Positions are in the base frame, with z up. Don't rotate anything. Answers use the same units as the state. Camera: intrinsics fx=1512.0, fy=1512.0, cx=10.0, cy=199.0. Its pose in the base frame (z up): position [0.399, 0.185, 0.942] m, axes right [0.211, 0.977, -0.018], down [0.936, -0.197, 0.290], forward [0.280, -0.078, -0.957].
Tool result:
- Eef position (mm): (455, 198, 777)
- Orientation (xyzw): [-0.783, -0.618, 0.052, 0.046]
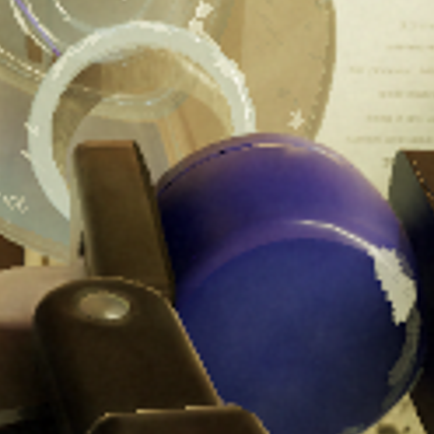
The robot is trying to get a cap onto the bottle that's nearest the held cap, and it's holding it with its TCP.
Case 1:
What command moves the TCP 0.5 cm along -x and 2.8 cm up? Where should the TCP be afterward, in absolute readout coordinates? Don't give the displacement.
(450, 198, 805)
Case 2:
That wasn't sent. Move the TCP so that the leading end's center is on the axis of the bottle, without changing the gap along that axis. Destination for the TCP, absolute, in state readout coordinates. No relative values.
(453, 189, 777)
